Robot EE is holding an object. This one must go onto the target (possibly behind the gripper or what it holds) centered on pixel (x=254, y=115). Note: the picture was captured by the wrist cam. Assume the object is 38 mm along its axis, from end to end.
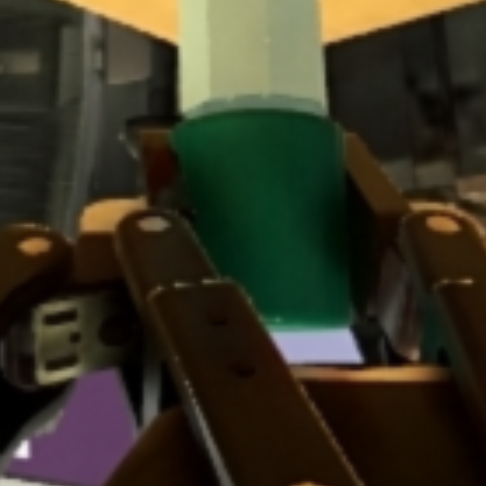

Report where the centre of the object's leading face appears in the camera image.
(255, 131)
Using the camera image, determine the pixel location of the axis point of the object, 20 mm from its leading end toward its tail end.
(257, 230)
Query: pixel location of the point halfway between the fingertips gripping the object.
(241, 173)
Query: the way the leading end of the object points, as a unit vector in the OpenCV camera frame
[0.03, -0.96, 0.29]
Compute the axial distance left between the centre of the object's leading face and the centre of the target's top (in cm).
0.28 cm
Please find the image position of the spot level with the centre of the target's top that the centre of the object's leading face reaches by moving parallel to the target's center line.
(254, 117)
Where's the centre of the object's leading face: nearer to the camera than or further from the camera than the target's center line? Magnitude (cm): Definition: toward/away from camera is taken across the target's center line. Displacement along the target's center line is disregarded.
Unclear from this view: probably between 0.10 cm nearer and 1.00 cm further. I'd look again from closer, or from another side.
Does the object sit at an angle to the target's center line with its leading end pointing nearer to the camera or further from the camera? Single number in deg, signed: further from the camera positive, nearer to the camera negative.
1
